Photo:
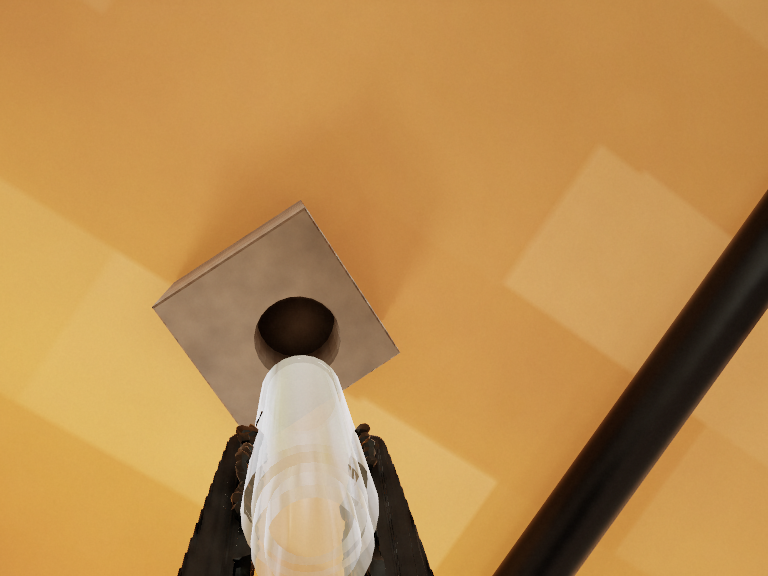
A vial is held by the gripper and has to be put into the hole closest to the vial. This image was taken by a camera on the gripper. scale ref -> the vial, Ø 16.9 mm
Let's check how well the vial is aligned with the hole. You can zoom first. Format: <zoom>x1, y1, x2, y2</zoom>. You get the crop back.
<zoom>110, 190, 470, 550</zoom>
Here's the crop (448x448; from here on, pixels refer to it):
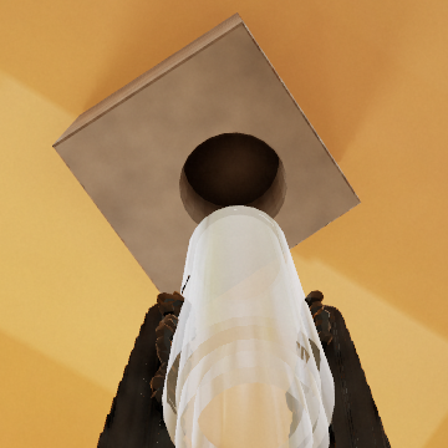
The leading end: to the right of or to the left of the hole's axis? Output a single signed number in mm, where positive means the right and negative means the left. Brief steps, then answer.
Leading end at (238, 253), hole at (233, 185)
Gap along the axis ≈ 24.5 mm
Pushed straight in, it lands at (234, 216)
Its miss has a component of 0.7 px to the right
Scale that way ≈ 5.13 px/mm
Offset = 0.7 / 5.13 = 0.1 mm
=> 0.1
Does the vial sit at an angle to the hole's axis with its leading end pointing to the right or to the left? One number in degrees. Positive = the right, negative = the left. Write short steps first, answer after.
Leading end at (238, 253)
50 mm back along its center line: (245, 344)
If it were straight, that would be at (248, 380)
The difference has a component of 2.9 px to the left
At about 8.48 px/mm, that's 2.9 / 8.48 = 0.3 mm
Its back end leans asin(0.3 / 50) = 0° that way
=> 0
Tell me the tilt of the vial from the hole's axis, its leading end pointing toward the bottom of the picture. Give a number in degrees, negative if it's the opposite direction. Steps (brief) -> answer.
Leading end at (238, 253)
50 mm back along its center line: (245, 344)
If it were straight, that would be at (248, 380)
The difference has a component of 35.9 px toward the top of the picture
At about 7.96 px/mm, that's 35.9 / 7.96 = 4.5 mm
Its back end leans asin(4.5 / 50) = 5° that way, so its leading end points toward the bottom of the picture
=> 5
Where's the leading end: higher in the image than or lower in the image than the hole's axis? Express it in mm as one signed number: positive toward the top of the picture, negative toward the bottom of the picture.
-6.3
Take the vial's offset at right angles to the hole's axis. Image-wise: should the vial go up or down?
Up
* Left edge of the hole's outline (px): (179, 186)
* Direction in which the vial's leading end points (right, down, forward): [-0.13, -0.07, 0.99]
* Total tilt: 5 degrees
